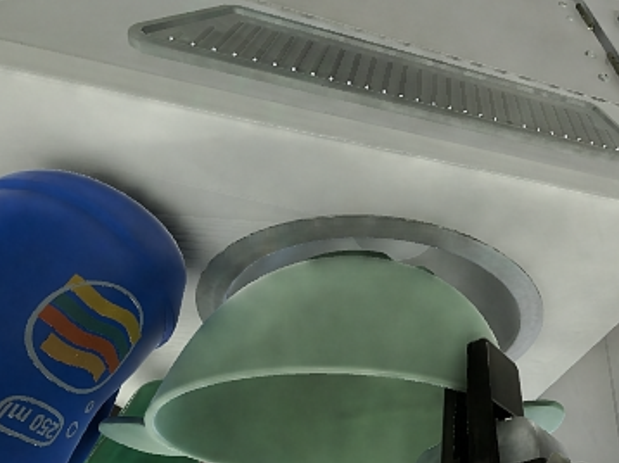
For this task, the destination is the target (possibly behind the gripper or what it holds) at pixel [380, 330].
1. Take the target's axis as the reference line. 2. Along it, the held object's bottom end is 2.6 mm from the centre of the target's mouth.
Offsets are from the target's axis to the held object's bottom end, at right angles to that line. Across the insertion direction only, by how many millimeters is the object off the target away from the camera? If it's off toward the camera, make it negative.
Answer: -31.0 mm
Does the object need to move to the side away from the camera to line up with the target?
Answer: Yes
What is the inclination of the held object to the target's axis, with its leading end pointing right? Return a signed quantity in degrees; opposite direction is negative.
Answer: 0
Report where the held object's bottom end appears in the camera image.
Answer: (369, 300)
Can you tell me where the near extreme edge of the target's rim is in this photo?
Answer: (395, 239)
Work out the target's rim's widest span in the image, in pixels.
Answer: 294
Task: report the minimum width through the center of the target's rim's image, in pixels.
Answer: 147
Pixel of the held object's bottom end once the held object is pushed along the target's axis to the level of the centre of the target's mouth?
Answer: (369, 295)
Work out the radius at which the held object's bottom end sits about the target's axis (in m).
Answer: 0.0318
